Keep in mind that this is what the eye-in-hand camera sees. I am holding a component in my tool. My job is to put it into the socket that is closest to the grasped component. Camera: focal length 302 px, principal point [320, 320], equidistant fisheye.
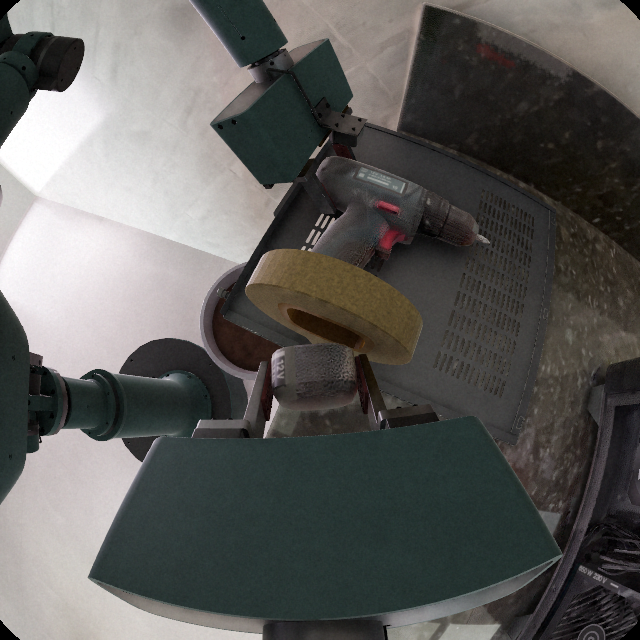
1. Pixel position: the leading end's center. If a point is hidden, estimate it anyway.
[313, 359]
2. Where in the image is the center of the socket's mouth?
[325, 330]
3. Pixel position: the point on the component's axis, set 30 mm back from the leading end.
[316, 402]
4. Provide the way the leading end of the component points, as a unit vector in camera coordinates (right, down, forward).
[-0.07, -0.86, 0.50]
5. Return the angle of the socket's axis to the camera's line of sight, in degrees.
78°
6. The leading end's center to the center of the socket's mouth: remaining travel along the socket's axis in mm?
21.4 mm
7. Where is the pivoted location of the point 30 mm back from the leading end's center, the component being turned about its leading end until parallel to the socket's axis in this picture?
[295, 400]
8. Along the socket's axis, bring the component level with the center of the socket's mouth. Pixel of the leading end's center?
[325, 330]
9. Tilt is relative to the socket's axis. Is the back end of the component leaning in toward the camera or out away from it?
toward
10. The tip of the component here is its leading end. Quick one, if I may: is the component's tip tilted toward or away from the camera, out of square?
Away
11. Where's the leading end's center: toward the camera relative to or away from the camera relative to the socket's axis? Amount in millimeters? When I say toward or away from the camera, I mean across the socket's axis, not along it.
Can't tell exactly from this view: probably between 2.0 mm toward and 12.0 mm away. A closer look or another angle would help.
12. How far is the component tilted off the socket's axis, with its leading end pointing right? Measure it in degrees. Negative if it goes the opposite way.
-25
